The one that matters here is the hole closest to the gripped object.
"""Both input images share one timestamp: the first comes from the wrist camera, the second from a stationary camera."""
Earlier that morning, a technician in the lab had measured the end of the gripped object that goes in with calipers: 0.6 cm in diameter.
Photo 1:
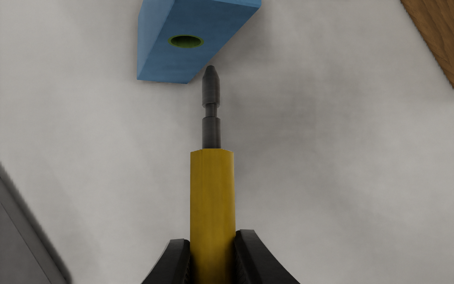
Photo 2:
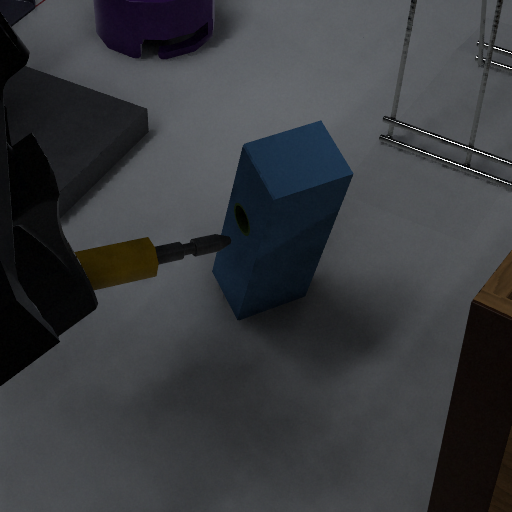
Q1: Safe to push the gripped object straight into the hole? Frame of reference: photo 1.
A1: Not yet. Tilt the gripped object's tail end 8.8° further from the camera, pivoting on its leading end. Shift the gripped object 8 mm to the left. Then guide it straight in.
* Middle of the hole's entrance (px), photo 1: (185, 41)
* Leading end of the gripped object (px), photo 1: (210, 66)
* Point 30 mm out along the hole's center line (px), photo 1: (185, 131)
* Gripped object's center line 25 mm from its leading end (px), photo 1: (211, 140)
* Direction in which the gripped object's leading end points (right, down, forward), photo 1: [-0.02, -0.96, 0.27]
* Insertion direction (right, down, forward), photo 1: [-0.01, -0.99, 0.12]
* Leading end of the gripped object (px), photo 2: (229, 239)
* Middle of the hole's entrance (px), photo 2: (241, 219)
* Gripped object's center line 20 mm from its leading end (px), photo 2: (176, 251)
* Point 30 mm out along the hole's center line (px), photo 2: (161, 245)
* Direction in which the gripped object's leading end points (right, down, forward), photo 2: [0.87, -0.19, 0.45]
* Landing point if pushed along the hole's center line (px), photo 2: (252, 232)
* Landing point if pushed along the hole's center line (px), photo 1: (210, 41)
